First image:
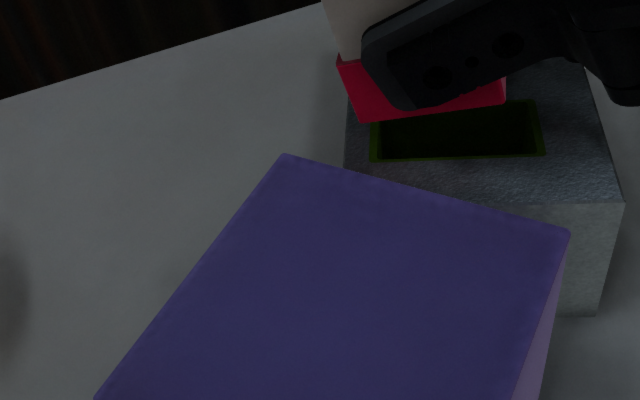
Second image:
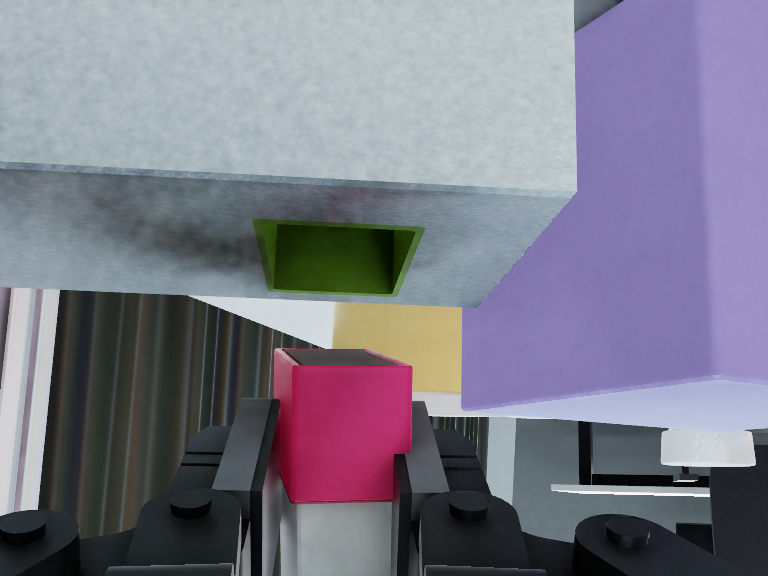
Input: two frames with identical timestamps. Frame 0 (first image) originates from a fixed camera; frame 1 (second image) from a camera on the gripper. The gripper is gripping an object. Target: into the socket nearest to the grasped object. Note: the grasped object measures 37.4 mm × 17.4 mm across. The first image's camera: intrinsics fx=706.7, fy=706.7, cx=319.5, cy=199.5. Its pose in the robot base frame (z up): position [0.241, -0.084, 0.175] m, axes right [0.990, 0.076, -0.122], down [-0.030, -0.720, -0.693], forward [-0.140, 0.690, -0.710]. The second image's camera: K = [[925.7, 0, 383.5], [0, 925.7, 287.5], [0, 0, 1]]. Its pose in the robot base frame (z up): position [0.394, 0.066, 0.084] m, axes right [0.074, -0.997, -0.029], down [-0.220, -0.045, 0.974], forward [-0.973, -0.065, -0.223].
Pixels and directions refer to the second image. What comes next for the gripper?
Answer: Swing the object's tail end 13° nearer to the camera, pivoting on its leading end. Twist it 7° anticlockwise, as seen from its tail end. Move the object 0.57 cm nearer to the camera. Then guide it straight in.
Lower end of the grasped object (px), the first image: (432, 91)
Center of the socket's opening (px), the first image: (453, 130)
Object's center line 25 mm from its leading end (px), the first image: (407, 11)
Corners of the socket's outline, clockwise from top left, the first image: (378, 108), (527, 101), (537, 153), (376, 159)
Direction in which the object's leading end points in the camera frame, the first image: [0.34, 0.65, 0.68]
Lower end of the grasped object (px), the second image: (336, 356)
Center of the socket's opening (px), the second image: (335, 263)
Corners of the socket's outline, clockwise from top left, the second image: (261, 223), (416, 230), (391, 294), (273, 289)
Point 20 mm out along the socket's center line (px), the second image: (330, 389)
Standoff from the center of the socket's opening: 1.39 cm
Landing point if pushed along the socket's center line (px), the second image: (339, 272)
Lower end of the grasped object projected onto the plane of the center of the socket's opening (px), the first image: (432, 132)

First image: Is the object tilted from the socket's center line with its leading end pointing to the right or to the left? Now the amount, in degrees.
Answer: Right, 13°

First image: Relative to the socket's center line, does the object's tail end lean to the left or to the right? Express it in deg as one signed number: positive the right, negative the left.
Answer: -13
